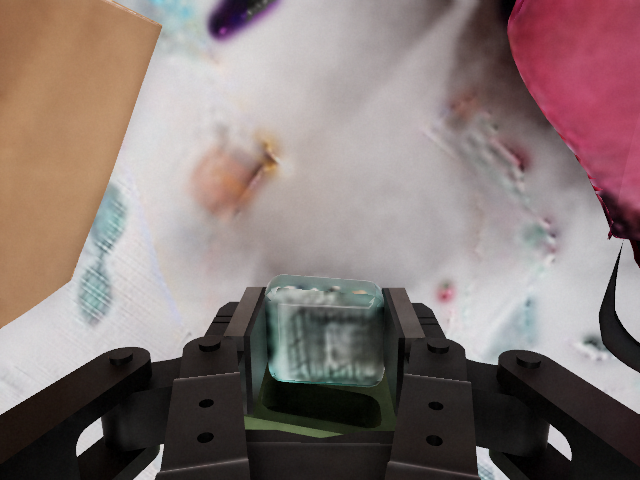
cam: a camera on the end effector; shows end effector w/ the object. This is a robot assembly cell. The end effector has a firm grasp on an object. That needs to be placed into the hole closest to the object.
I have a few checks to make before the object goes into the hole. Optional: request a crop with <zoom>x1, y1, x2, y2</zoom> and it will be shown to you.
<zoom>150, 210, 410, 470</zoom>
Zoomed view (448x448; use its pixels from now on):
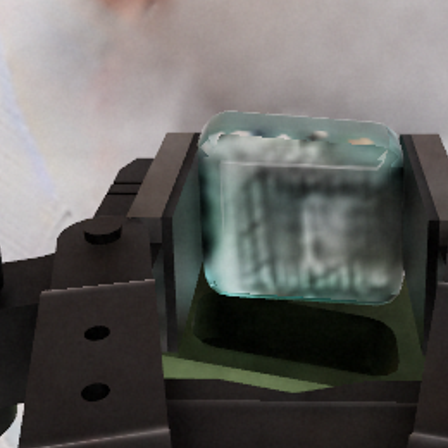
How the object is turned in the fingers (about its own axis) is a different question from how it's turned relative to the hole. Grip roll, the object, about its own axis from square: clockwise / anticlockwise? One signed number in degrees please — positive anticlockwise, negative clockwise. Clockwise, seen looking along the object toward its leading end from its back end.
0
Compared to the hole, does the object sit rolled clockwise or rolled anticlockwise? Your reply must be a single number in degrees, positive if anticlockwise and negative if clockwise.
1
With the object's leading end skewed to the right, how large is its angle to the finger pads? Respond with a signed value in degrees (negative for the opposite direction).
-3
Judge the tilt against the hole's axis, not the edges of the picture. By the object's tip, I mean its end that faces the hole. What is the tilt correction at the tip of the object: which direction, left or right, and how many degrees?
Left, 7°
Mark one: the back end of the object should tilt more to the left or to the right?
right
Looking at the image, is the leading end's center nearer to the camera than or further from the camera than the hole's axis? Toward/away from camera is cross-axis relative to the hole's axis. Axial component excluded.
further
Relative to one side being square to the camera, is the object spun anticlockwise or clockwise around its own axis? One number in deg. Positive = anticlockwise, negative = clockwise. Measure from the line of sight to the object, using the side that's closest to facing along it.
1
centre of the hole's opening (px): (296, 331)
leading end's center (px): (302, 286)
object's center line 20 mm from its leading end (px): (308, 186)
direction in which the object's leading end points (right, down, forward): [-0.06, 0.96, 0.26]
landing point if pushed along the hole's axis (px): (295, 317)
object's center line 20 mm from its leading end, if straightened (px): (322, 187)
